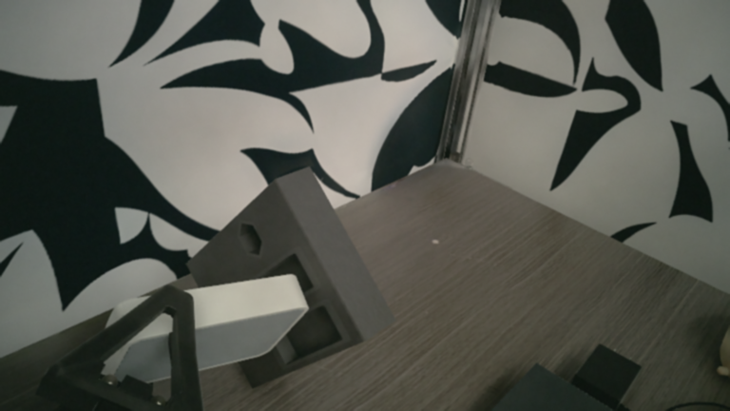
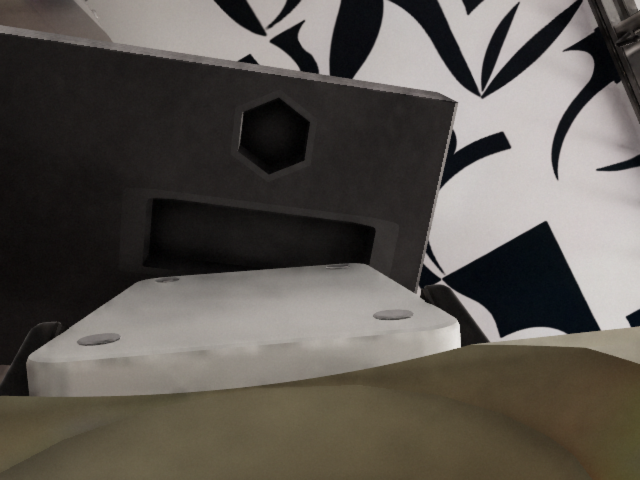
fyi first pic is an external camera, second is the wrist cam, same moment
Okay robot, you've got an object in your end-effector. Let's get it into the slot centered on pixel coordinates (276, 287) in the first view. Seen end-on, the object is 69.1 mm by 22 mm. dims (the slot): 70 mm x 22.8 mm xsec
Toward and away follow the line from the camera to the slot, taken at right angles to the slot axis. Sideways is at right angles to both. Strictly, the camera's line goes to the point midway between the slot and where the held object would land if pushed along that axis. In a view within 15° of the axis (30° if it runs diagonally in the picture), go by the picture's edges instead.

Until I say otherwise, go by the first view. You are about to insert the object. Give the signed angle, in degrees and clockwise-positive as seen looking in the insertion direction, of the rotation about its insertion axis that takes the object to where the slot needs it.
+11.3°
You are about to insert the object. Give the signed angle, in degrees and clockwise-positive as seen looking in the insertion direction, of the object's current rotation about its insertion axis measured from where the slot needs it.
-11.3°
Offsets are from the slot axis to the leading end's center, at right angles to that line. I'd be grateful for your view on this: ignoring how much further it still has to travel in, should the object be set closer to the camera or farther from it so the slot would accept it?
farther
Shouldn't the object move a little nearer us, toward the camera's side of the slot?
No
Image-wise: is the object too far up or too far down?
Too far down
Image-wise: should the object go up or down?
Up
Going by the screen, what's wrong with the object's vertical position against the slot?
It's low
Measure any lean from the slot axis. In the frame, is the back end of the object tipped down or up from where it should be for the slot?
up
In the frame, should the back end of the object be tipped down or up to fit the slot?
down
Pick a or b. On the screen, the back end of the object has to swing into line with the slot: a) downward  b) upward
a
